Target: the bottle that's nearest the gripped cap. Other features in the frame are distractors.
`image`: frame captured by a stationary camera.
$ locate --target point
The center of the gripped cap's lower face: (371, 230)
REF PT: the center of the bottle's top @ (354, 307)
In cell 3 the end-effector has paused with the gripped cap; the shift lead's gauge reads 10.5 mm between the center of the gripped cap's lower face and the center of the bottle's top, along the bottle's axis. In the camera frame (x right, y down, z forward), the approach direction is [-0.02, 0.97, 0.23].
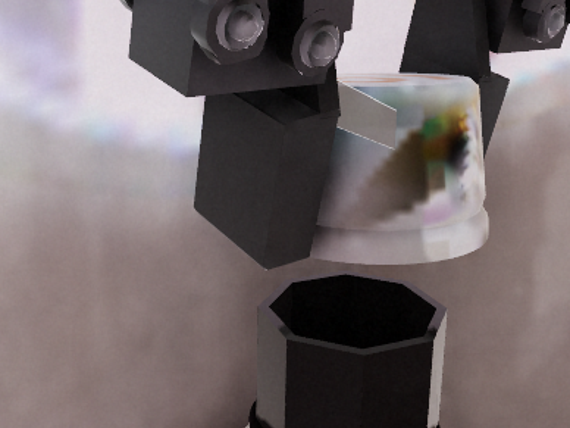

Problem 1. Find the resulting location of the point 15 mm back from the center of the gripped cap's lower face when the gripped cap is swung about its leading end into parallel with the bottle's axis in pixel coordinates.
(376, 124)

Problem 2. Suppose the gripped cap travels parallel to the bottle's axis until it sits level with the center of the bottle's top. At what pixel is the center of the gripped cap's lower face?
(368, 300)

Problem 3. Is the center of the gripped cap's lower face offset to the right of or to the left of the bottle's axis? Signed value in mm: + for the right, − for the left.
2.0

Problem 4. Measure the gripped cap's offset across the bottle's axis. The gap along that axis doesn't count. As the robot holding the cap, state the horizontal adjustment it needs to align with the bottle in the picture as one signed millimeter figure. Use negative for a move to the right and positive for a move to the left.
+2.0 mm

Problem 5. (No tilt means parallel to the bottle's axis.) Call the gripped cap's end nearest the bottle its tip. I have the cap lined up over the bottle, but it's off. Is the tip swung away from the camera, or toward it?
Toward the camera.

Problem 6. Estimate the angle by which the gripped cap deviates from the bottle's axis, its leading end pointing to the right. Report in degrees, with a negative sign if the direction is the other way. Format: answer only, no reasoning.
3

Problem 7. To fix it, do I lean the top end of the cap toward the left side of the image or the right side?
Right side

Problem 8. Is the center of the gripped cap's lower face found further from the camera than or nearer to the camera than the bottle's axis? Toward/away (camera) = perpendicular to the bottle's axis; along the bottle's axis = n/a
further
